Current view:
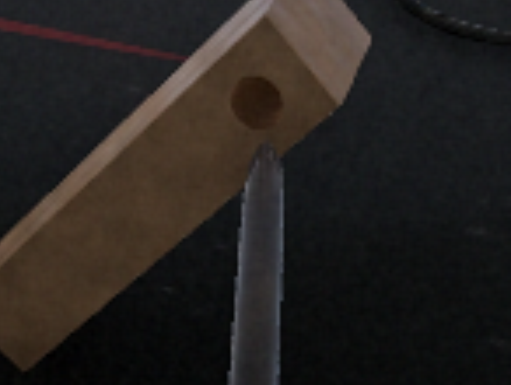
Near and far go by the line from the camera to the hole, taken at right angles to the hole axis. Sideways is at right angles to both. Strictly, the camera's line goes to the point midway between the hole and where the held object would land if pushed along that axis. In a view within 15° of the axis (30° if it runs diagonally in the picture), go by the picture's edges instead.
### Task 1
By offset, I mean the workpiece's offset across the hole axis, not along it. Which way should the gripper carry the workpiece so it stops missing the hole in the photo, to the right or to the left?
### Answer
It should carry it to the left.
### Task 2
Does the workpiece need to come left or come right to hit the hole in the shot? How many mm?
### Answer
Left, 4.2 mm
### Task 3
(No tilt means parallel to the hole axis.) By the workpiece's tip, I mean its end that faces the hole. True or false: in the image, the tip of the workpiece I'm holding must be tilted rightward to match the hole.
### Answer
True
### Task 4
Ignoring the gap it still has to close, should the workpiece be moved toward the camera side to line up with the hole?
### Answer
Yes
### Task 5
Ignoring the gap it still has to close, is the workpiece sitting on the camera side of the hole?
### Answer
No
